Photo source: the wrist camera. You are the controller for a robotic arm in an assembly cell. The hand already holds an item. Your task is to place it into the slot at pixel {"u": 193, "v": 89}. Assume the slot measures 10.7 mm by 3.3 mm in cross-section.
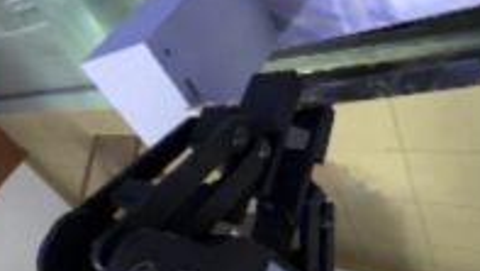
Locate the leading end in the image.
(192, 114)
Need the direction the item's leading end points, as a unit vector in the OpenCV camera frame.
[-0.74, 0.15, 0.65]
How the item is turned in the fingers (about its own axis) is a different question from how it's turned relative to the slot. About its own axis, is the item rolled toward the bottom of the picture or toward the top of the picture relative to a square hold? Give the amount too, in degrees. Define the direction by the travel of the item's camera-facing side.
Unclear from this view: somewhere between 33° up and 6° down. A closer look or another angle would help.
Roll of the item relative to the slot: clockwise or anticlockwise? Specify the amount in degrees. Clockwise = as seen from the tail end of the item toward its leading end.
Hard to tell from this view: somewhere between 11° clockwise and 28° anticlockwise. A closer look or another angle would help.
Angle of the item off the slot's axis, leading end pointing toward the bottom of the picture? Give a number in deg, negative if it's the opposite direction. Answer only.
+1
